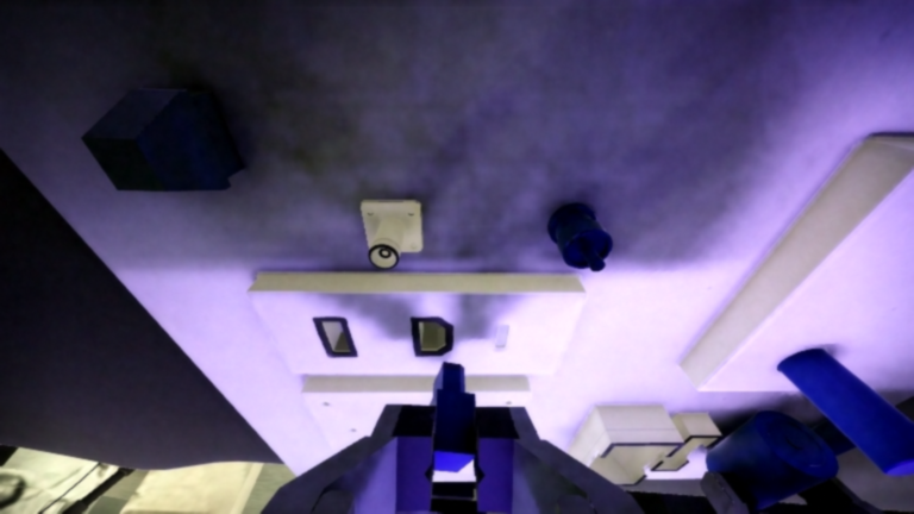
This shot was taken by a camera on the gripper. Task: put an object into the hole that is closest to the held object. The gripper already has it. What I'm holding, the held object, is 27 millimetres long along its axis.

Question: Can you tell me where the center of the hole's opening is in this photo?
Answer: [432, 338]

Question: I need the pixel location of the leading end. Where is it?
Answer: [449, 374]

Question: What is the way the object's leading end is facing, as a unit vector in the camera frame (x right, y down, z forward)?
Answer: [0.01, -0.67, 0.74]

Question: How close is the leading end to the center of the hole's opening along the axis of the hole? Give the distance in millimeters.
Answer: 12.4 mm

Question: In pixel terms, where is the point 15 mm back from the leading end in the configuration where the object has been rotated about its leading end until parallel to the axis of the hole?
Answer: [448, 417]

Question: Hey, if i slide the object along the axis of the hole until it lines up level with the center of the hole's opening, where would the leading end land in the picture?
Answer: [449, 345]

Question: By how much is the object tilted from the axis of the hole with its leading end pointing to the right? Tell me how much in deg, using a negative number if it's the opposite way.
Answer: +1

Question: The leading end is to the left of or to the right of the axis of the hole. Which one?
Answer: right

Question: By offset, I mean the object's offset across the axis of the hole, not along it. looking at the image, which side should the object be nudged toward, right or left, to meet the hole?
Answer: left

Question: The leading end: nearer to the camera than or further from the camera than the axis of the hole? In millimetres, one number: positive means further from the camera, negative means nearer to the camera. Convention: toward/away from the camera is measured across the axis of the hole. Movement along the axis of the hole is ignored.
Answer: +4.4

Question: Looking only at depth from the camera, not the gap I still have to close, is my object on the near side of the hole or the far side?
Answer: It's on the far side.

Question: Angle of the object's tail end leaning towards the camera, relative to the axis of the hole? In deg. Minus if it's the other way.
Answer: -6

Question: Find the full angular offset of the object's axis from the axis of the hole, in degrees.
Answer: 6
